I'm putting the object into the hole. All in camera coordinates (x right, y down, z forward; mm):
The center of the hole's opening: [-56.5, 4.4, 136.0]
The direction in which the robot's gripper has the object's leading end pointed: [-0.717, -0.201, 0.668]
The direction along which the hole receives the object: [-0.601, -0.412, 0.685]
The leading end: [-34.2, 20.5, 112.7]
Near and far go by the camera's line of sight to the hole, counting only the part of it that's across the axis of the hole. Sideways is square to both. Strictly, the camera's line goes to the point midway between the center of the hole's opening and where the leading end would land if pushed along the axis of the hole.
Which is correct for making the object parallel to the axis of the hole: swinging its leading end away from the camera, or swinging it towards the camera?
towards

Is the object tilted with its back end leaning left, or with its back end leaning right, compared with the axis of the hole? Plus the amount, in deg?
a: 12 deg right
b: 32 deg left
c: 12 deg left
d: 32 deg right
a

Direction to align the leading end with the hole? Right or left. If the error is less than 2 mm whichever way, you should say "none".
none

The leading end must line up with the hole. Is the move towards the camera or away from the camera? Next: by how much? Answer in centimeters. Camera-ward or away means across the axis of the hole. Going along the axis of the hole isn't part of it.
towards, 0.2 cm
